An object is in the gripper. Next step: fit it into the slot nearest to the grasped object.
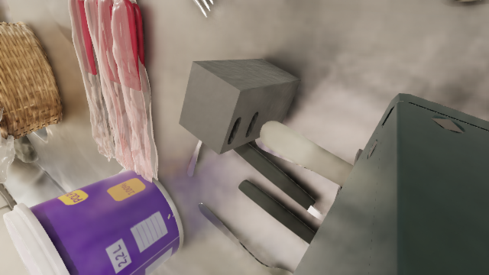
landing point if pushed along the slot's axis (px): [251, 121]
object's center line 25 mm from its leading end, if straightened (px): [292, 149]
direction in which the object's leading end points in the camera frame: [-0.79, -0.47, 0.40]
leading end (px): [261, 128]
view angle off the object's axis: 68.8 deg

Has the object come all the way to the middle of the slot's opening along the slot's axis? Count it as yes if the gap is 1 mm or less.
no

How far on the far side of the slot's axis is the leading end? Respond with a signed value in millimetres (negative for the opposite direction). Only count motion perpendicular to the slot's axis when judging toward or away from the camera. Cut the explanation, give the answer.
-3.9

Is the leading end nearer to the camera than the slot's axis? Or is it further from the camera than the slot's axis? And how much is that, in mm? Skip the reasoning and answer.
3.9 mm nearer

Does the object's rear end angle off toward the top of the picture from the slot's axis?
yes

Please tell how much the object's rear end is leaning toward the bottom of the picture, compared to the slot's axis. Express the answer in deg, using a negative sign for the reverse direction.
-4.4
